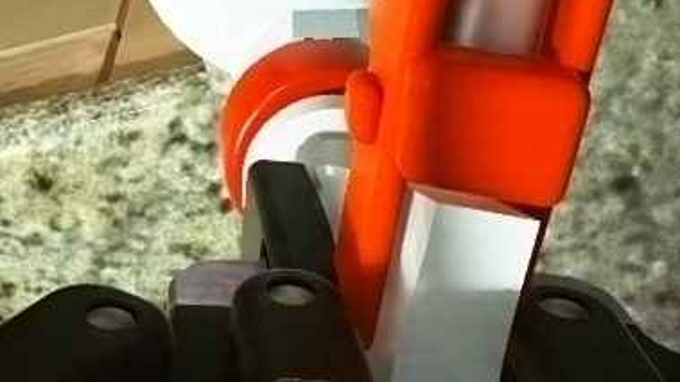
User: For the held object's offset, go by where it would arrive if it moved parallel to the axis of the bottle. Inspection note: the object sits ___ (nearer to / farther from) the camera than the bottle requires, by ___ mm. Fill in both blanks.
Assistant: Farther from, 3.3 mm
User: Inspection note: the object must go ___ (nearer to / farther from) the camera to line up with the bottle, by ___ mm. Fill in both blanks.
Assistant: Nearer to, 3.3 mm
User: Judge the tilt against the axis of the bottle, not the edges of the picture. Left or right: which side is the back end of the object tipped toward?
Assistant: Right
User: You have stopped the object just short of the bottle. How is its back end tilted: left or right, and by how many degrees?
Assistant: Right, 6°
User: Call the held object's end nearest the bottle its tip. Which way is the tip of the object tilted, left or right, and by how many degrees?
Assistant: Left, 6 degrees
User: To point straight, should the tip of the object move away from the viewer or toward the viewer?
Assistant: toward
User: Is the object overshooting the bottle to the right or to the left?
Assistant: left
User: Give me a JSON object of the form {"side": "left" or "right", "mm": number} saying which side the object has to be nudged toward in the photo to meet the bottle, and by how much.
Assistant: {"side": "right", "mm": 1.1}
